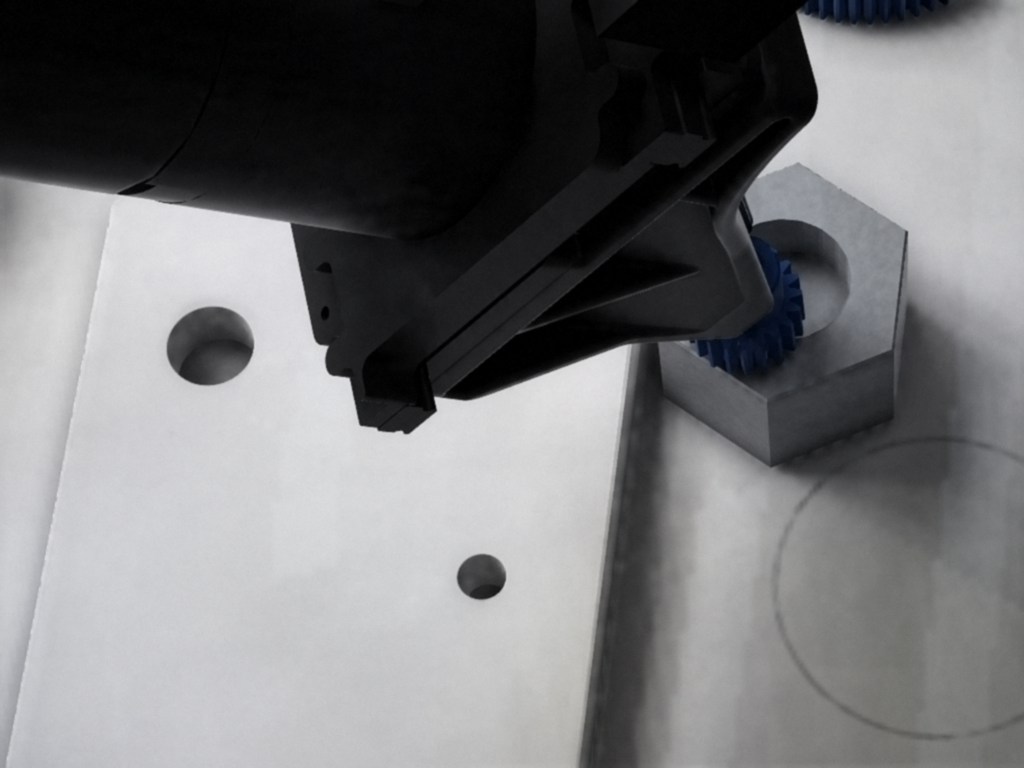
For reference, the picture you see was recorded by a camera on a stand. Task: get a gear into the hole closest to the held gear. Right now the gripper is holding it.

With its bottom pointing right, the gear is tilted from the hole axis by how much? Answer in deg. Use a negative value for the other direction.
2

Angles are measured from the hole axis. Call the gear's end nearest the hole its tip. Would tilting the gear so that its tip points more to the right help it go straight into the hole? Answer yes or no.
no

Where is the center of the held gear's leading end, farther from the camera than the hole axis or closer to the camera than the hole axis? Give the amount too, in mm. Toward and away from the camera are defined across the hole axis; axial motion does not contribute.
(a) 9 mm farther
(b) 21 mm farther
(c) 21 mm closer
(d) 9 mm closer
d

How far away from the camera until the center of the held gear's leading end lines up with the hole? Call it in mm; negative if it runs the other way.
9

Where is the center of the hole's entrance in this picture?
(782, 279)

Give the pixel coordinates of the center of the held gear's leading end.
(745, 321)

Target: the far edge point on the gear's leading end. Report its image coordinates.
(742, 268)

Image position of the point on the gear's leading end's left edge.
(686, 325)

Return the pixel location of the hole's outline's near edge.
(786, 340)

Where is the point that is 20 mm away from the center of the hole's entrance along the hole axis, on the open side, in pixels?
(780, 228)

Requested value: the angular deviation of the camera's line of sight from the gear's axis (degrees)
26°

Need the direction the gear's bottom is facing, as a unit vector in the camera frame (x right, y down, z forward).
[0.11, 0.42, 0.90]

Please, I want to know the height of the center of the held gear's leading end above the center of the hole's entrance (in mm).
2 mm

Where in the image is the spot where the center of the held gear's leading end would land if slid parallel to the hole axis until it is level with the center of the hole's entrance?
(745, 326)
